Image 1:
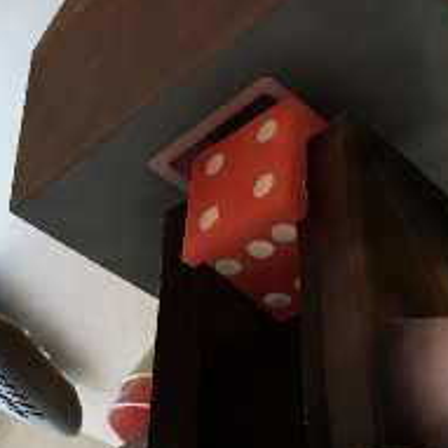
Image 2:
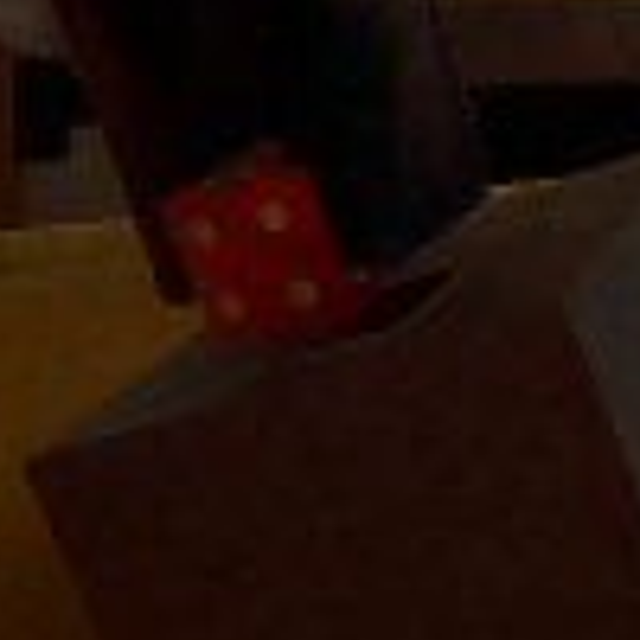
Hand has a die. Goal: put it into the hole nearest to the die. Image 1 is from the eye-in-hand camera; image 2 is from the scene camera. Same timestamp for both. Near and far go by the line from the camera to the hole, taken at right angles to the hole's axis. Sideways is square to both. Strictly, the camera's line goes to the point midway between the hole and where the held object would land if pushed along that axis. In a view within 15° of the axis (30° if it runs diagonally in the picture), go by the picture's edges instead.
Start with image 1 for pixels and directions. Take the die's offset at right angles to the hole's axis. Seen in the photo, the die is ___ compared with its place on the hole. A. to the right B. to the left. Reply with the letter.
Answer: A

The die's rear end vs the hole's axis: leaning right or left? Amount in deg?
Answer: Left, 5.8°

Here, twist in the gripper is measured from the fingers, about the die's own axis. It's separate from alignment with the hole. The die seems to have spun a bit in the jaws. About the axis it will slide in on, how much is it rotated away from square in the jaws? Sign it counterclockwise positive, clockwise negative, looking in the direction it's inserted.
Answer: 3.9°

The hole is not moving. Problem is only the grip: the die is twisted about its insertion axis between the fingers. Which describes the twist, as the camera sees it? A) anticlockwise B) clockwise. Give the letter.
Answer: A

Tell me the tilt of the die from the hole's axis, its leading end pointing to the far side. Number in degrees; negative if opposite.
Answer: -0.1

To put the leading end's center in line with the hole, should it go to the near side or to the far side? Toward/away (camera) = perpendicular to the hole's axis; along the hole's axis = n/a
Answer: Far side

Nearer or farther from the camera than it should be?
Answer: nearer
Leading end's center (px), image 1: (286, 161)
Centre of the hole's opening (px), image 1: (262, 163)
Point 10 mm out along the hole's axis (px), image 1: (267, 232)
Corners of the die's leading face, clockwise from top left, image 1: (190, 156), (290, 91), (381, 166), (281, 223)
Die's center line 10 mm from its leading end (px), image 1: (283, 233)
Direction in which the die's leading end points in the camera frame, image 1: [0.05, -0.66, 0.75]
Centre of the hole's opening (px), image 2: (365, 312)
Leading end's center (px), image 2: (320, 298)
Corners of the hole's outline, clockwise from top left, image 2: (256, 368), (336, 301), (466, 261), (399, 326)
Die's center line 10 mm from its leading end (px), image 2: (282, 201)
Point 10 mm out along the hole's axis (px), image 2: (324, 214)
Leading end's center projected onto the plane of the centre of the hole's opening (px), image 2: (331, 324)
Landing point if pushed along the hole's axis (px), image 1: (284, 144)

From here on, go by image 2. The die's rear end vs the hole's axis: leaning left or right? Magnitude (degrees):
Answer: Right, 1.8°
